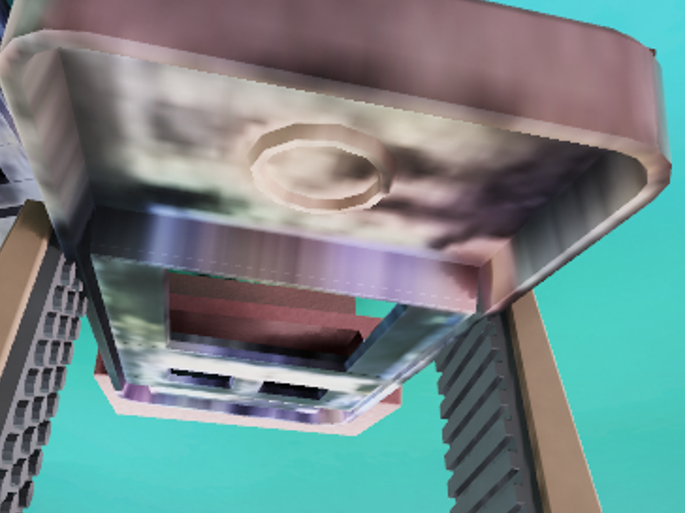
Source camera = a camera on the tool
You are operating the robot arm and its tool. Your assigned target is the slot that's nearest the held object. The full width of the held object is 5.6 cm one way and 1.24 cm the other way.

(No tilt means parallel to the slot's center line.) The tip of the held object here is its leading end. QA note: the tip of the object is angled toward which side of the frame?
Left
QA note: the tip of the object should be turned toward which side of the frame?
Right
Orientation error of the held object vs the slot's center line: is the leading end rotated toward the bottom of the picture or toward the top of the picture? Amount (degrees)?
1° down
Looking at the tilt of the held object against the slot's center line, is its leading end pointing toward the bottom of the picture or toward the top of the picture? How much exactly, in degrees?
1° down
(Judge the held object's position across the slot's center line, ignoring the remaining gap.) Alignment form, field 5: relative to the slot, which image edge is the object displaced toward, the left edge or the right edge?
Left edge
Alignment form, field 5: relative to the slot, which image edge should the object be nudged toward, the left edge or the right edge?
Right edge
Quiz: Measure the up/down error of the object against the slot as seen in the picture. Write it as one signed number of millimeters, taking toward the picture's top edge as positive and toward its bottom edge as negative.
-13.7 mm
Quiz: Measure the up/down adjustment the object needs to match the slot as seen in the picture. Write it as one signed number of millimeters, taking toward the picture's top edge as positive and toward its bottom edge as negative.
+13.7 mm
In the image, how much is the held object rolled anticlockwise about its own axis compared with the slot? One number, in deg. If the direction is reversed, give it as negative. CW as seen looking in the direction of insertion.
-1
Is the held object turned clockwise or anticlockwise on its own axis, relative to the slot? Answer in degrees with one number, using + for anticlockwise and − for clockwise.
-1
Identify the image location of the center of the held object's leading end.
(235, 392)
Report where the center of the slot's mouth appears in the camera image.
(256, 343)
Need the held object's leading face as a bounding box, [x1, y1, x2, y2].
[131, 356, 333, 426]
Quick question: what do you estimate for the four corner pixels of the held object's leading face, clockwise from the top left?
(139, 356), (333, 381), (330, 426), (131, 402)
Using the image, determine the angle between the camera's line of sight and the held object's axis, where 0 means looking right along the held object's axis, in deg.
13
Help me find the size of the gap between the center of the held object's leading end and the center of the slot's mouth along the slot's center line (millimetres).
2.4
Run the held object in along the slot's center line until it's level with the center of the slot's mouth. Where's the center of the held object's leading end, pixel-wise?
(235, 393)
